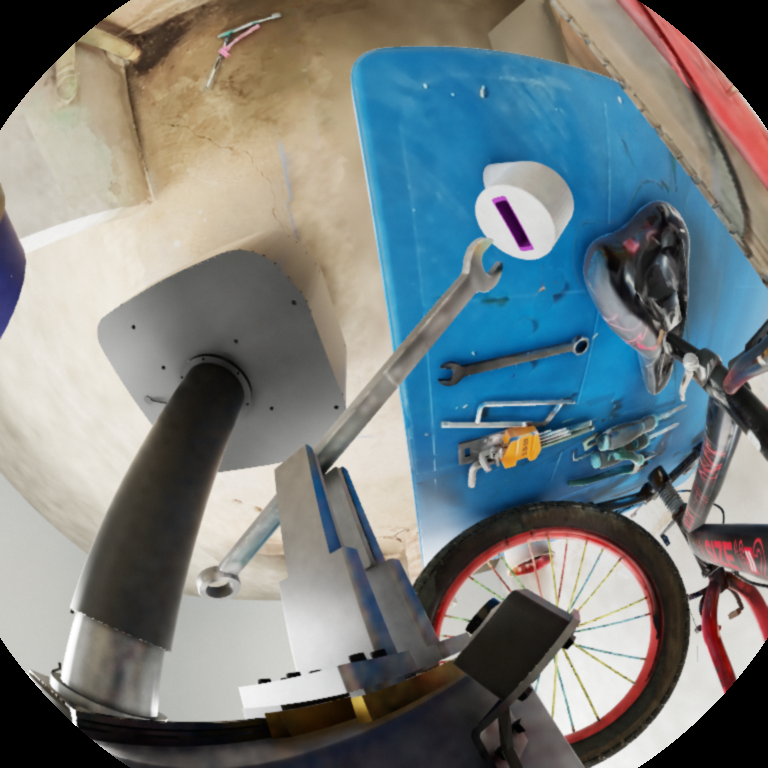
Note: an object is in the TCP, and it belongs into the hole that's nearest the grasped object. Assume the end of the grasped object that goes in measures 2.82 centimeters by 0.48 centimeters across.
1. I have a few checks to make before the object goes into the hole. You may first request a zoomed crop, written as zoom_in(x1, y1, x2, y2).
zoom_in(380, 110, 660, 390)
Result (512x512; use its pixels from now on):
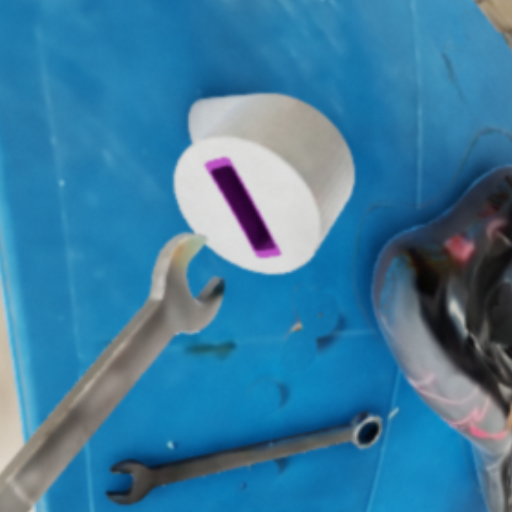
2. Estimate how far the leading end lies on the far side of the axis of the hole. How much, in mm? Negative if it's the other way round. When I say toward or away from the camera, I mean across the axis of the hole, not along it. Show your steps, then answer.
Leading end at (211, 258), hole at (244, 209)
Gap along the axis ≈ 29.7 mm
Pushed straight in, it lands at (252, 207)
Its miss has a component of 7.0 px to the near side
Scale that way ≈ 2.19 px/mm
Offset = 7.0 / 2.19 = 3.2 mm
=> -3.2
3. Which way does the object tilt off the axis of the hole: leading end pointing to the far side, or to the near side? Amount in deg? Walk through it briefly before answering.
Leading end at (211, 258)
50 mm back along its center line: (112, 376)
If it were straight, that would be at (117, 374)
The difference has a component of 5.3 px to the far side
At about 1.78 px/mm, that's 5.3 / 1.78 = 3.0 mm
Its tail end leans asin(3.0 / 50) = 3° that way, so its leading end points to the near side
=> 3 deg to the near side
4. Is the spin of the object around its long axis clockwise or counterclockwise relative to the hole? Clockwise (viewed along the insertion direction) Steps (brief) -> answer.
Across its leading end, its midline runs from (200, 231) to (221, 283)
Matched to the hole, that would run from (195, 231) to (226, 283)
So it's rolled about 12° clockwise
=> Clockwise
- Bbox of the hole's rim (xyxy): [209, 164, 276, 251]
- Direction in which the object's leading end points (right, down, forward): [0.64, -0.76, 0.13]
